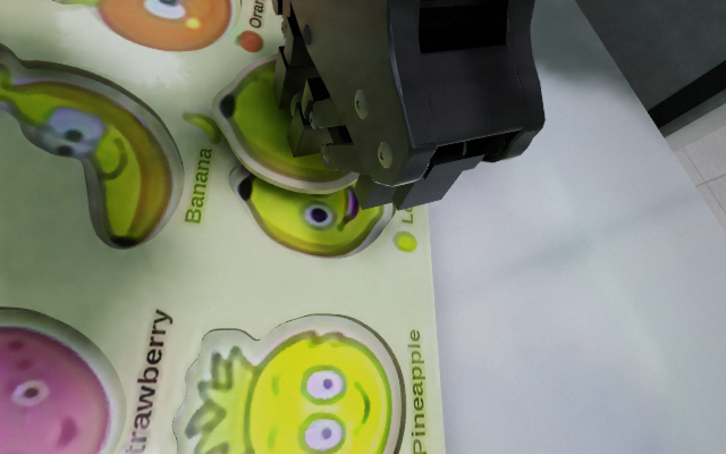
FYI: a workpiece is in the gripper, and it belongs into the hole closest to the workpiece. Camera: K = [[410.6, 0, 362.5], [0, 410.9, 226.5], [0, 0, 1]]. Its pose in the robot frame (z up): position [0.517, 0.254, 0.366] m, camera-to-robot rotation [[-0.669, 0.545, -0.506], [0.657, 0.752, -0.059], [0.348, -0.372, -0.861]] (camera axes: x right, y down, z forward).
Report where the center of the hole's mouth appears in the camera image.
[319, 189]

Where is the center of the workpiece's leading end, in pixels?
[305, 124]

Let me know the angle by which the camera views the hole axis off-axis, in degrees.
31

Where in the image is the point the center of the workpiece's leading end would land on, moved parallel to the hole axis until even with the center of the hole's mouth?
[298, 143]

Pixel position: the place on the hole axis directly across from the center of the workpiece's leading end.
[328, 173]

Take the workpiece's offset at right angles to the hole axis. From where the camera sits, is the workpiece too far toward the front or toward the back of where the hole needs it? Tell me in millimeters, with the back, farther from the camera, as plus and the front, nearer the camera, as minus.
+13.6 mm

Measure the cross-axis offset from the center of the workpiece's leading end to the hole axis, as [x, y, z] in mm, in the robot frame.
[6.1, 18.0, 0.0]

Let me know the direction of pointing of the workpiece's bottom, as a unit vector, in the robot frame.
[-0.15, -0.06, -0.99]

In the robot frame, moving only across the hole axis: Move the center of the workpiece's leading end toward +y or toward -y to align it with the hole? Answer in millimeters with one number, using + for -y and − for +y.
-18.0

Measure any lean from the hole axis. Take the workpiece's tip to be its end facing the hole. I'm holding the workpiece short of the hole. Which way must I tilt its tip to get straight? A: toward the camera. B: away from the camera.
A

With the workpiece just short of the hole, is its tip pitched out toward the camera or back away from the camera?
Back away from the camera

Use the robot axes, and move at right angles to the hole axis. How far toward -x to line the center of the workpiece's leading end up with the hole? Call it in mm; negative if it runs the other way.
-6.1
